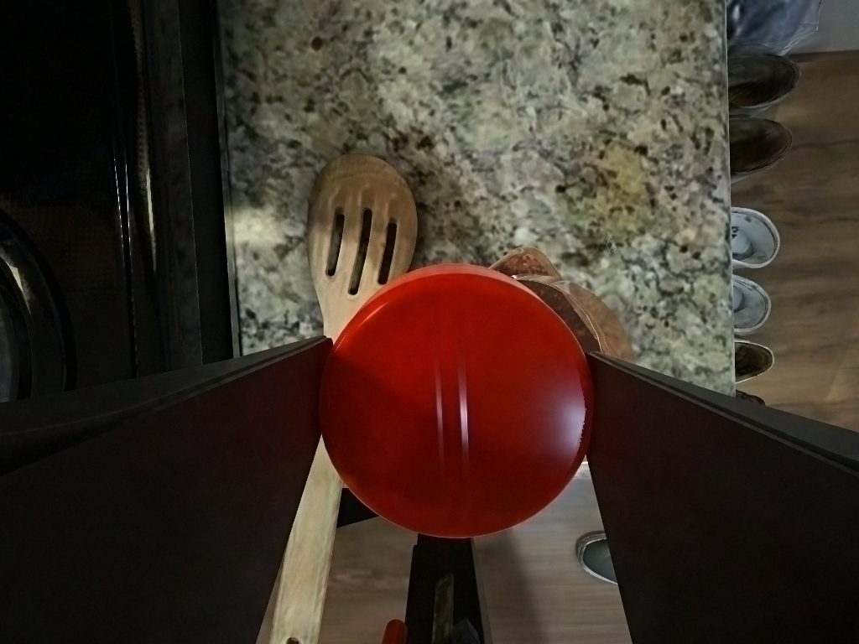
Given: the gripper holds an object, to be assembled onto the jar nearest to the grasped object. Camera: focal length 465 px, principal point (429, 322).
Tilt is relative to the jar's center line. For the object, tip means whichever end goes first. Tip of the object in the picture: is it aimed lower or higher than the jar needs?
higher

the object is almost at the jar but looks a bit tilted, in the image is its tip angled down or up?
its tip is angled up.

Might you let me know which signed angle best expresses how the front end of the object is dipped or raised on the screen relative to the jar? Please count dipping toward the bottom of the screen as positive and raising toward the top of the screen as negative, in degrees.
-8.5°

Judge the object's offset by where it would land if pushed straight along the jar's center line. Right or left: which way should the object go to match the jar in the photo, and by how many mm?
Right, 20.9 mm

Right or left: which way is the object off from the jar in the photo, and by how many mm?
Left, 20.9 mm
